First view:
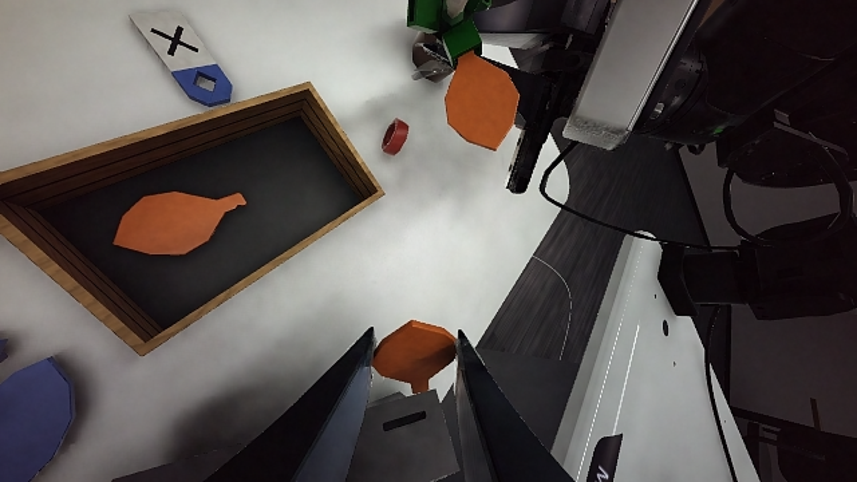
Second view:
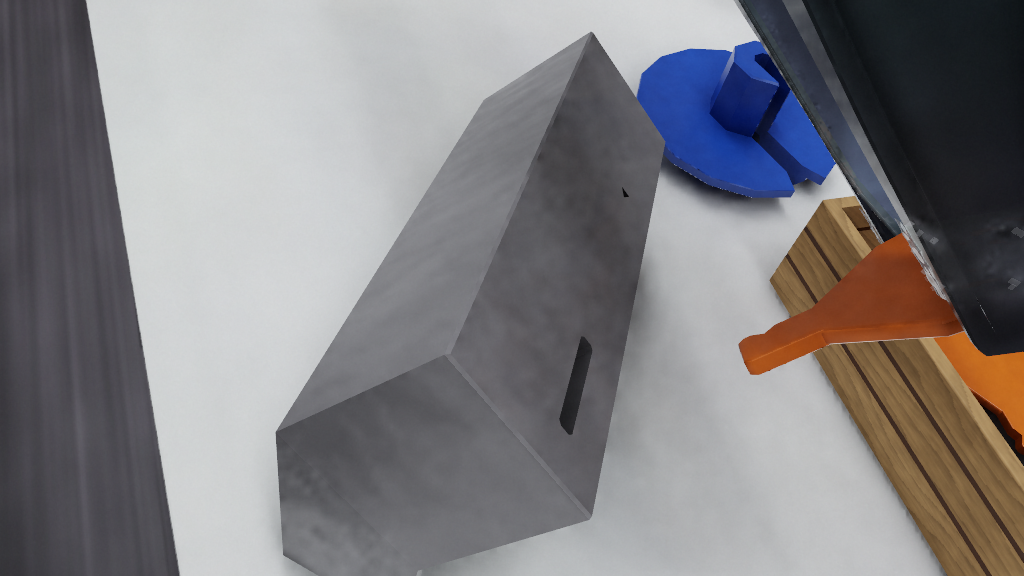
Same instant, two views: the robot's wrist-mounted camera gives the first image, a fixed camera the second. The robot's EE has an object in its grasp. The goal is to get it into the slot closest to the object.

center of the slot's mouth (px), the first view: [405, 420]
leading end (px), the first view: [420, 389]
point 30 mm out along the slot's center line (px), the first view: [417, 403]
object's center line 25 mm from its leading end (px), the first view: [417, 366]
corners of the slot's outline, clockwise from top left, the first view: [382, 423], [424, 410], [427, 418], [383, 432]
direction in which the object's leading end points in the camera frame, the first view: [0.03, 0.75, 0.66]
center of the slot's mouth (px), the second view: [576, 382]
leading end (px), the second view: [743, 359]
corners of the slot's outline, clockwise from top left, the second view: [581, 333], [593, 348], [571, 437], [558, 422]
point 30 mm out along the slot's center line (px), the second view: [733, 321]
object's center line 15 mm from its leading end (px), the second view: [835, 319]
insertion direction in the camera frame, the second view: [-0.78, 0.38, 0.50]
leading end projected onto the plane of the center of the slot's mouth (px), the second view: [590, 416]
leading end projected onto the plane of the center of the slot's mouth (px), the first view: [408, 407]

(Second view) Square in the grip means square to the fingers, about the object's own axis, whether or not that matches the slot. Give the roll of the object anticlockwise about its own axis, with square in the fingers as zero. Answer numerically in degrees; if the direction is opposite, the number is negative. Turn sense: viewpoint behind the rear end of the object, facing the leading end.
12

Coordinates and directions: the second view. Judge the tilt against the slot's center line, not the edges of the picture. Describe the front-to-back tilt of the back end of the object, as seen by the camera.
Leaning away from the camera

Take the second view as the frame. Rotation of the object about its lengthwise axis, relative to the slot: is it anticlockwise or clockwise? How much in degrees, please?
7 degrees clockwise

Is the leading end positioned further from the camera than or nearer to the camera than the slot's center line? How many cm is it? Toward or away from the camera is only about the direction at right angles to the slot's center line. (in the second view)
0.0 cm

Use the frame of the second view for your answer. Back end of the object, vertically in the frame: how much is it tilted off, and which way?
3°, up
